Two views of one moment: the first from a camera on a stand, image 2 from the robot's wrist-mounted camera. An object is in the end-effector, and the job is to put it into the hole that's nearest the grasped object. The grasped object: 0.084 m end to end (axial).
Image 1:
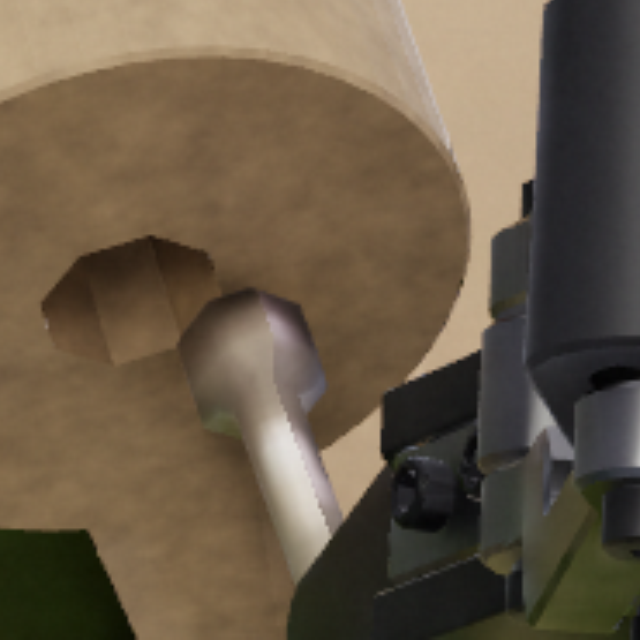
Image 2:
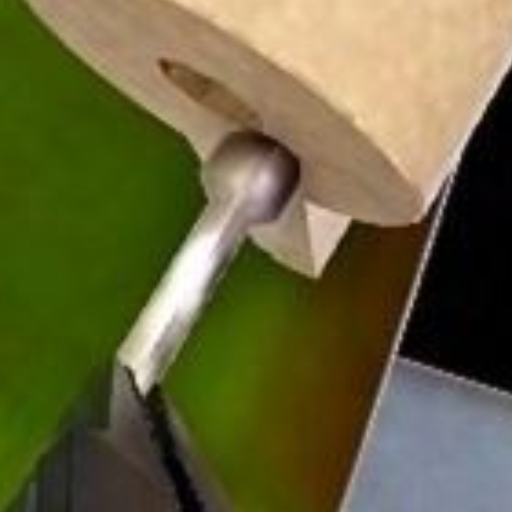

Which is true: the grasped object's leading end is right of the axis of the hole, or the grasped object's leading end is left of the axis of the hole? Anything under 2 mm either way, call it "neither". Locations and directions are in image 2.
Right

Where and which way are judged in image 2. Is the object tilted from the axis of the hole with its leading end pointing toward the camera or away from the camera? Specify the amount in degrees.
Away, 4°

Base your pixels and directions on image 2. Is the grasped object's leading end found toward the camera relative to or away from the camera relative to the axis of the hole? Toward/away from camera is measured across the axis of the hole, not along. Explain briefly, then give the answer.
Image 2: leading end at [269, 148], hole at [211, 95]
Image 1: leading end at [238, 329], hole at [131, 301]
Let g be the gap along the axis, d the offset away from image 2's camera, and s the offset to the right in image 2
s ≈ 9.0 mm
In image 2 it looks 1.6 mm out along the axis: 0.97 g + 0.23 d - 0.01 s = 1.6
In image 1 it looks 4.6 mm out along the axis: 0.76 g + 0.62 d + 0.19 s = 4.6
Solving: g = 0.9 mm, d = 3.6 mm
Answer: Away

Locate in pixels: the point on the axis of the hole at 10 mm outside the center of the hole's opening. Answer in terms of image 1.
[159, 394]

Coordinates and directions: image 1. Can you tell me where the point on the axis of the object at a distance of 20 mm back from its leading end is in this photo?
[302, 505]

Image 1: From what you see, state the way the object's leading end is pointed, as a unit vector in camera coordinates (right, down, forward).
[-0.21, -0.64, 0.74]

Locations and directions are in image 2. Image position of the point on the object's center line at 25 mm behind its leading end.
[158, 334]

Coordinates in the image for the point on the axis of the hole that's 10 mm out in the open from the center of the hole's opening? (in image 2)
[164, 168]

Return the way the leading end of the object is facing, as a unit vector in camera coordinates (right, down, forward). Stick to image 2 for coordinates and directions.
[0.49, -0.78, 0.40]

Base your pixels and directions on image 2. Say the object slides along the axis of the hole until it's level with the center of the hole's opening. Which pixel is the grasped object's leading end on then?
[272, 142]

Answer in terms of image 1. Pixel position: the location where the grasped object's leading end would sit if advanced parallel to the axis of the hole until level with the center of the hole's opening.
[236, 322]
